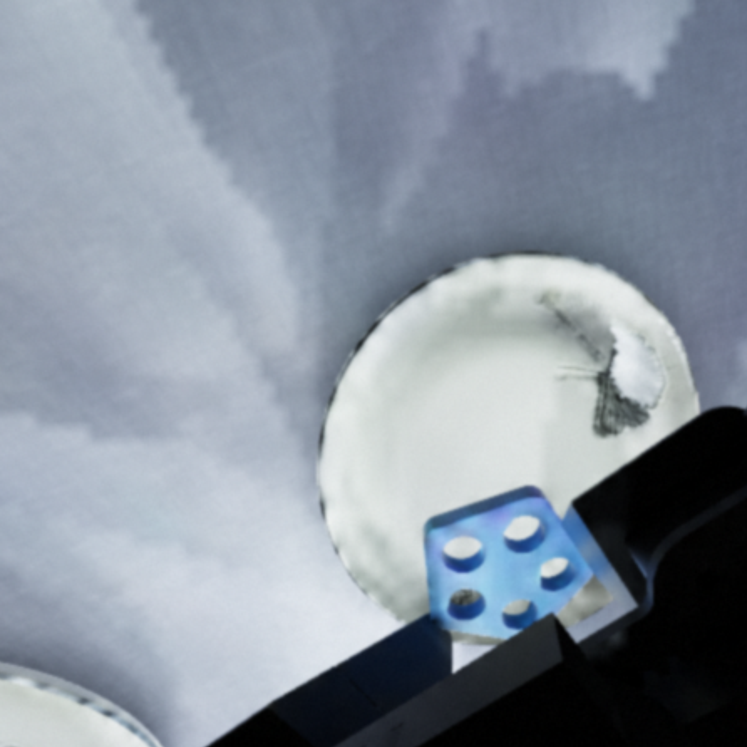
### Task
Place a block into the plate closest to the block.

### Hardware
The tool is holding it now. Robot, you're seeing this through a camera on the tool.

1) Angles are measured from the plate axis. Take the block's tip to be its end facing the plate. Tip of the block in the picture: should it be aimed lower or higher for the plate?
lower
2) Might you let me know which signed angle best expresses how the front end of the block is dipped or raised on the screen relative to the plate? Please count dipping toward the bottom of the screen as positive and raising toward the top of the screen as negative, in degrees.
-3°
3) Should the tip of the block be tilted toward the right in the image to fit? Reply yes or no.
no
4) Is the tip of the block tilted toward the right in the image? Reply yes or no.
yes
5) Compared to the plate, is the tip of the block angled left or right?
Right.
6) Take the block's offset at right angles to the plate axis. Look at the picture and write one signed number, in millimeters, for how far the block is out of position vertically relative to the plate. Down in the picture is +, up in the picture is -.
-8 mm
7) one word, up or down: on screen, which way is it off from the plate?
up
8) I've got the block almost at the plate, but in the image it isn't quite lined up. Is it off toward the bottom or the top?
top
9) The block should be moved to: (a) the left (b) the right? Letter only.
b
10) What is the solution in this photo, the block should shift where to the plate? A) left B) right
B
